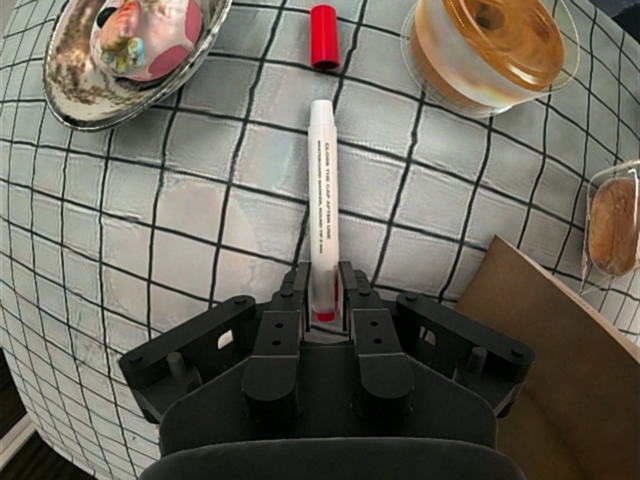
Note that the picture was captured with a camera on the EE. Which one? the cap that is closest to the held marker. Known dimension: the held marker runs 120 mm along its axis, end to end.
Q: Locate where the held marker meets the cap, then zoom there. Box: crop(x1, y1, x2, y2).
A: crop(240, 30, 390, 180)
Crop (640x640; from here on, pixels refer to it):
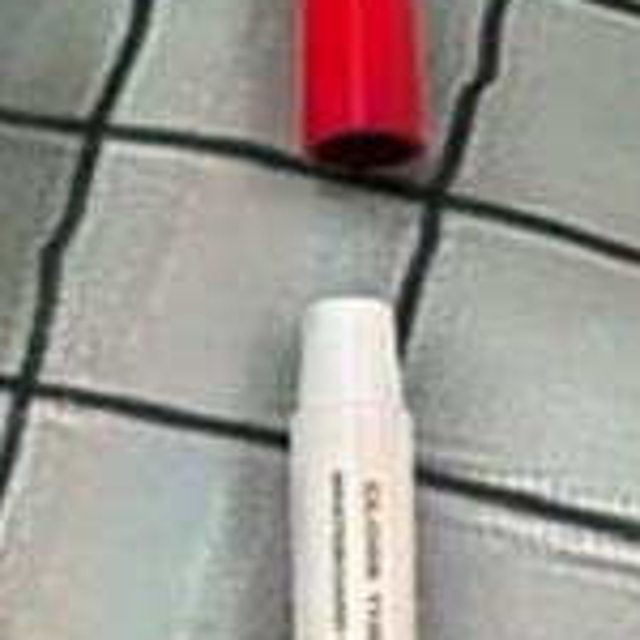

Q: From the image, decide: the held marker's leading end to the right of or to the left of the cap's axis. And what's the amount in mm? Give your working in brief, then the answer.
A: Leading end at (348, 309), cap at (364, 151)
Gap along the axis ≈ 21.9 mm
Pushed straight in, it lands at (342, 151)
Its miss has a component of 21.4 px to the left
Scale that way ≈ 7.89 px/mm
Offset = 21.4 / 7.89 = 2.7 mm
Answer: left, 2.7 mm
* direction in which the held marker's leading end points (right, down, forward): [-0.02, -0.99, -0.17]
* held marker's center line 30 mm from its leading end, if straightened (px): (356, 542)
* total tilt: 3°
